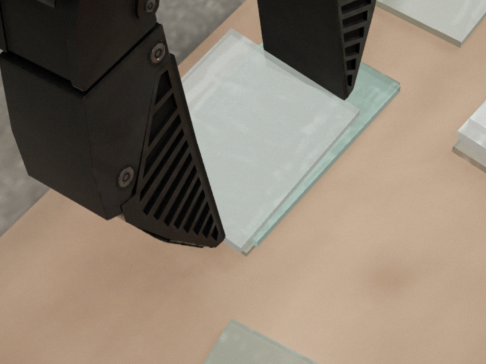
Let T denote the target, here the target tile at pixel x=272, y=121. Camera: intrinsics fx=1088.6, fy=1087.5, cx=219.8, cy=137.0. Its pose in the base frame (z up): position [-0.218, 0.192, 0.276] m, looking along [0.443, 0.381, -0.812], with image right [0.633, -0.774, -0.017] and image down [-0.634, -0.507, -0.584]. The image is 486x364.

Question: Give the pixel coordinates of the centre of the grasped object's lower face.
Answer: (235, 137)
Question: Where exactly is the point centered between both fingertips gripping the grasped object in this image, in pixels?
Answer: (249, 154)
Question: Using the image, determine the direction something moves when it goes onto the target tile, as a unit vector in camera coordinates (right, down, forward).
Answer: [0.02, 0.58, 0.81]
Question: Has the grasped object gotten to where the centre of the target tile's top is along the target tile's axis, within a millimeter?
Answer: No
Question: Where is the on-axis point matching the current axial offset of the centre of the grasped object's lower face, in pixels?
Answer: (274, 70)
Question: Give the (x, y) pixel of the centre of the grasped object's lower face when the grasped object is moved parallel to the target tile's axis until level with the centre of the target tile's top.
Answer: (235, 187)
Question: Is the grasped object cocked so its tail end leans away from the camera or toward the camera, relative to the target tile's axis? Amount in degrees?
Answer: Toward, 2°
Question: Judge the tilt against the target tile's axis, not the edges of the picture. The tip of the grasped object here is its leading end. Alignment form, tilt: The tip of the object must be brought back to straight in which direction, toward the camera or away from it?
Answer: The tip must be brought back 2° toward the camera.
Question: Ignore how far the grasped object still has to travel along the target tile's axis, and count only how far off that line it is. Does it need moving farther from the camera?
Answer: Yes.
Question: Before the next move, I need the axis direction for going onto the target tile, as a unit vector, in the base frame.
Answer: [0.00, 0.00, -1.00]
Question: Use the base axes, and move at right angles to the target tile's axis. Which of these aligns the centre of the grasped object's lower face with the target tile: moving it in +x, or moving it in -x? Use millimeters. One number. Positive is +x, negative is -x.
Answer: 25.2
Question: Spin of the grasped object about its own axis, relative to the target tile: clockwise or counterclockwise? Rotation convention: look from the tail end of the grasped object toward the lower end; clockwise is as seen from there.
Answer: Counterclockwise
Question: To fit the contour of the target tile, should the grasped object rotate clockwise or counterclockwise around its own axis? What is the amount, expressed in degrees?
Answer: Clockwise, 2°
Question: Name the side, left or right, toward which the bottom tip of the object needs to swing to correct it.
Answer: right
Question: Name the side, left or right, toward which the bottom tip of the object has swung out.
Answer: left
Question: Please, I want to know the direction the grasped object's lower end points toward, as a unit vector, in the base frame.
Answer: [-0.01, 0.08, -1.00]
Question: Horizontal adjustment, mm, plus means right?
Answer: 10.7 mm
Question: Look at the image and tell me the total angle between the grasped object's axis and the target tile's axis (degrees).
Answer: 4°
